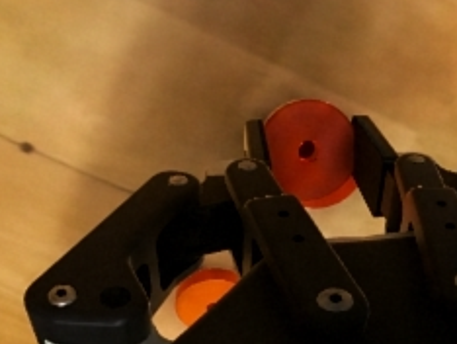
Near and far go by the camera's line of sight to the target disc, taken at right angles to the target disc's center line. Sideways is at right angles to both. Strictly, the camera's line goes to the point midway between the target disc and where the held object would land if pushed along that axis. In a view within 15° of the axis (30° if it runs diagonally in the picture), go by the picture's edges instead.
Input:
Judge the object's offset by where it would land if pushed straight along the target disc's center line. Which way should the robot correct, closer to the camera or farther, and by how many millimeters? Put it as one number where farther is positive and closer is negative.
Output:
+19 mm
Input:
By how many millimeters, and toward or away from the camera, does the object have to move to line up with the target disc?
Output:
19 mm away from the camera.
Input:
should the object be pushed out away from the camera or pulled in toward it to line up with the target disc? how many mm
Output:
pushed out away from the camera, 19 mm
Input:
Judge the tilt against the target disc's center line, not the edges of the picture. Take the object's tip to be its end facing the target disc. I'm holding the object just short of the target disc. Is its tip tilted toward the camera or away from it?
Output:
Away from the camera.
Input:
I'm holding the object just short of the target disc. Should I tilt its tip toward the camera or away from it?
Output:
Toward the camera.
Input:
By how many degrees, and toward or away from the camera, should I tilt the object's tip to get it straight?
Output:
19 degrees, toward the camera.
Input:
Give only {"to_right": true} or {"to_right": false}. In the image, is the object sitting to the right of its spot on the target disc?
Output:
{"to_right": false}
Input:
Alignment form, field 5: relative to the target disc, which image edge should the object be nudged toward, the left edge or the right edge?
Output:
Right edge
